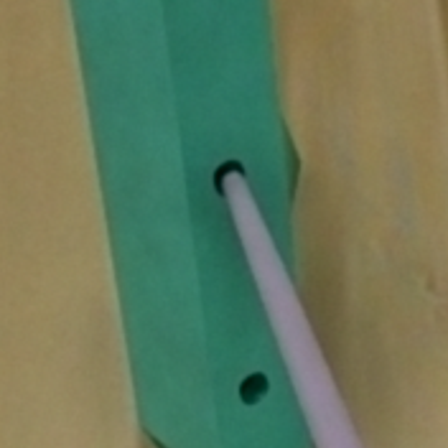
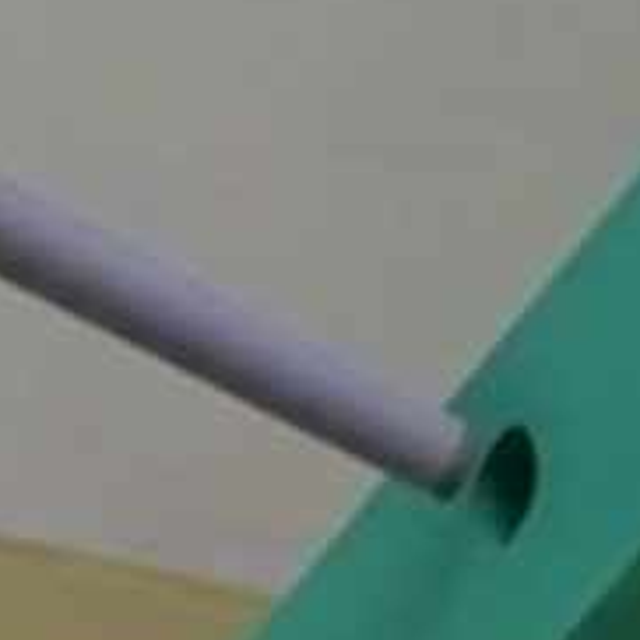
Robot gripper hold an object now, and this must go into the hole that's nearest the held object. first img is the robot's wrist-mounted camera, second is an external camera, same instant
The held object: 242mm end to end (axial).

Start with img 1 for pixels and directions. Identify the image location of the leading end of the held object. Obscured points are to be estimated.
(232, 181)
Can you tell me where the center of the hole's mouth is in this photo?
(229, 178)
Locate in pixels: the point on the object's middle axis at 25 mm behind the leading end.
(259, 247)
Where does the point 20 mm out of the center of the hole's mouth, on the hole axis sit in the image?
(291, 209)
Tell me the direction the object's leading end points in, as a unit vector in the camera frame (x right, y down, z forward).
[-0.14, -0.56, 0.82]
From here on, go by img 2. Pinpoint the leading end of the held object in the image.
(466, 469)
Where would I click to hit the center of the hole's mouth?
(503, 490)
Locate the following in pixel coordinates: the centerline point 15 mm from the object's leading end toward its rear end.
(197, 328)
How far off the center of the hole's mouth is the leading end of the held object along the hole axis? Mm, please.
2 mm
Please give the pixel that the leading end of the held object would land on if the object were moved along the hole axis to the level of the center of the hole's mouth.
(503, 479)
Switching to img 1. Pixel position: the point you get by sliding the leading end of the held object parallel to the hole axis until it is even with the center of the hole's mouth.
(226, 178)
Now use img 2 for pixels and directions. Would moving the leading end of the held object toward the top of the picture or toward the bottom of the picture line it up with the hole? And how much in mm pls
1 mm down
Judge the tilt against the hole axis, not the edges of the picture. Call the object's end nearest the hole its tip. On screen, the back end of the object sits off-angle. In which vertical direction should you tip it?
Down
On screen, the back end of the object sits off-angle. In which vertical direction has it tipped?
Up
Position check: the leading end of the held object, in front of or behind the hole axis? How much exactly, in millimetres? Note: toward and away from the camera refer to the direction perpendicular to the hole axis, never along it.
0 mm
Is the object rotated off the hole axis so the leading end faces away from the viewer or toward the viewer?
Toward
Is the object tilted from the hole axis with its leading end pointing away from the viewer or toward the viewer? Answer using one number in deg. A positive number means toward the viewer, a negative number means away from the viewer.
+19
